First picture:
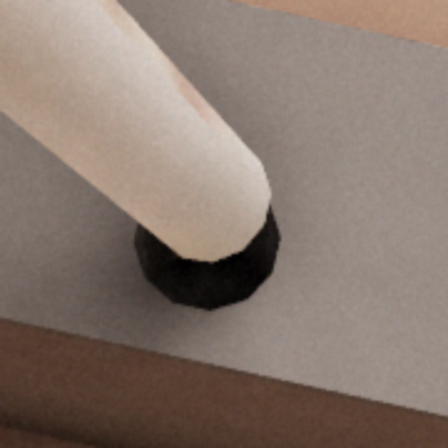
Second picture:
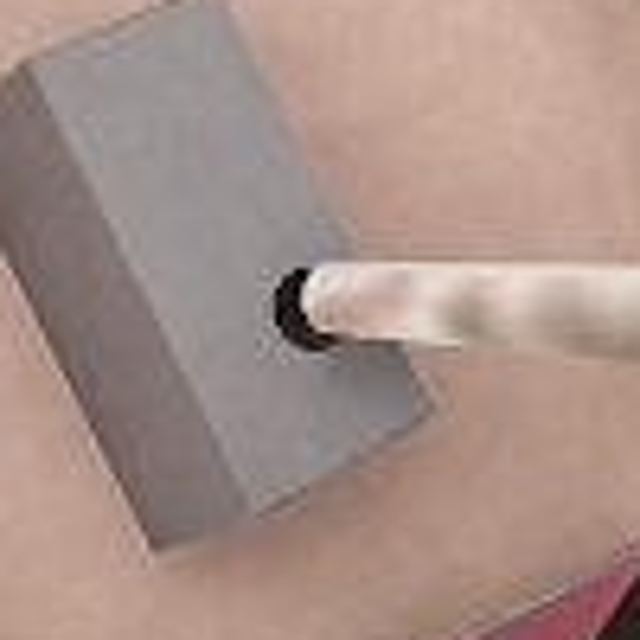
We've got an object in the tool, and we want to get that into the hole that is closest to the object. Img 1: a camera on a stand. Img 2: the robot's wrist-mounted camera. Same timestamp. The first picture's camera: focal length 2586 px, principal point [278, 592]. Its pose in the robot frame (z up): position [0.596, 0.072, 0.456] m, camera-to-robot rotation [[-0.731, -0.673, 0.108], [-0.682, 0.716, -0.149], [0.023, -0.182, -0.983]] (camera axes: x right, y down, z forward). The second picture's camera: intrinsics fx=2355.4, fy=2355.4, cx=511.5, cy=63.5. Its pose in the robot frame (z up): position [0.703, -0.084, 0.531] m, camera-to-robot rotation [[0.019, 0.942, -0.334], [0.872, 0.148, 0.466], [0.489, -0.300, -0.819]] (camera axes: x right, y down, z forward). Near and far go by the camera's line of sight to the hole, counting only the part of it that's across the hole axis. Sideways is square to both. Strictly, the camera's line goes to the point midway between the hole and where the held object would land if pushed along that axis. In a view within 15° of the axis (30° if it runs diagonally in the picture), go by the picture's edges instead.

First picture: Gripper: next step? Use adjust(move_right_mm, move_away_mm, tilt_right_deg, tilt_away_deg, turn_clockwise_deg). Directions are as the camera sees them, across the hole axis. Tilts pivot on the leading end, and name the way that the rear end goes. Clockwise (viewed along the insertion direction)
adjust(-0.3, -0.4, 19, 0, 0)
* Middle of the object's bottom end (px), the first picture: [210, 201]
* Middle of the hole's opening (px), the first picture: [207, 239]
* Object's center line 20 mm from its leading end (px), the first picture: [105, 100]
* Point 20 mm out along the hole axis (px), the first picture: [205, 139]
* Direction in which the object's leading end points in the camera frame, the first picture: [0.30, 0.16, 0.94]
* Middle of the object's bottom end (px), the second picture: [332, 297]
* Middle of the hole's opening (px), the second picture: [311, 309]
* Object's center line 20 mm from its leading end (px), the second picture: [442, 303]
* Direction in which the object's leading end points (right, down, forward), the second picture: [-0.66, 0.04, 0.75]
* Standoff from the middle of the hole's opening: 6.9 mm
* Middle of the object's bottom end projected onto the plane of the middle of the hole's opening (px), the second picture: [307, 310]
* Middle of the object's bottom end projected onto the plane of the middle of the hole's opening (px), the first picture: [211, 233]
